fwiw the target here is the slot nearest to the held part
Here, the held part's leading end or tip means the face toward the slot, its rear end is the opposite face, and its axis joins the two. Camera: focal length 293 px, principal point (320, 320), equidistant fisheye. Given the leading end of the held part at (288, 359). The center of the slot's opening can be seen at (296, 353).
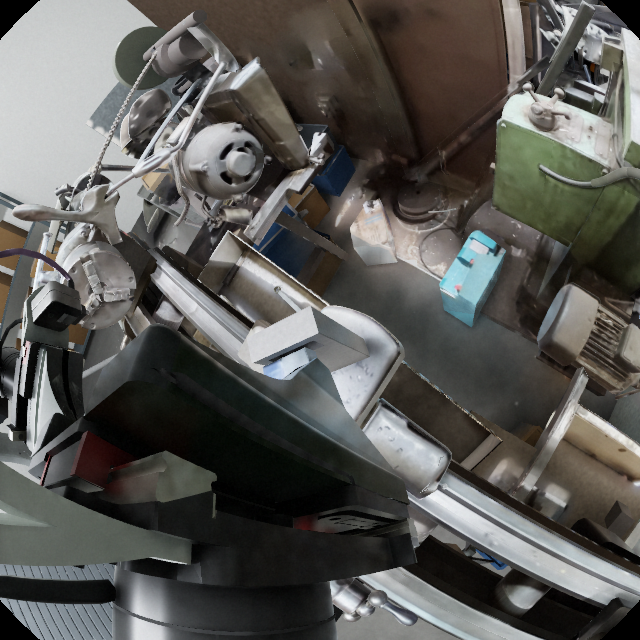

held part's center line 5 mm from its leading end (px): (291, 367)
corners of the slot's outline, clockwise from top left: (267, 360), (313, 340), (325, 345), (282, 363)
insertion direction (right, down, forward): [-0.27, -0.88, 0.39]
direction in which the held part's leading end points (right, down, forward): [-0.28, -0.86, 0.41]
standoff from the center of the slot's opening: 2.8 mm
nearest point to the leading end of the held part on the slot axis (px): (297, 357)
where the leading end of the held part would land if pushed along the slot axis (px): (287, 354)
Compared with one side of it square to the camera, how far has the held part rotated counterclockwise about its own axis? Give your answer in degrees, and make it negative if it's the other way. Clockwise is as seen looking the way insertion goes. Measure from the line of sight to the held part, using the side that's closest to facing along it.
27
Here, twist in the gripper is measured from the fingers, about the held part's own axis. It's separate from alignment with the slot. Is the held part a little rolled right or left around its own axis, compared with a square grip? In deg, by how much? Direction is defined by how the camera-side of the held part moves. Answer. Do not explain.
0°
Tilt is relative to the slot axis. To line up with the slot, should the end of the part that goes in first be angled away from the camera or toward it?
toward
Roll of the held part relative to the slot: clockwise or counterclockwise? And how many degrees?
2° clockwise
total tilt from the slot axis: 2°
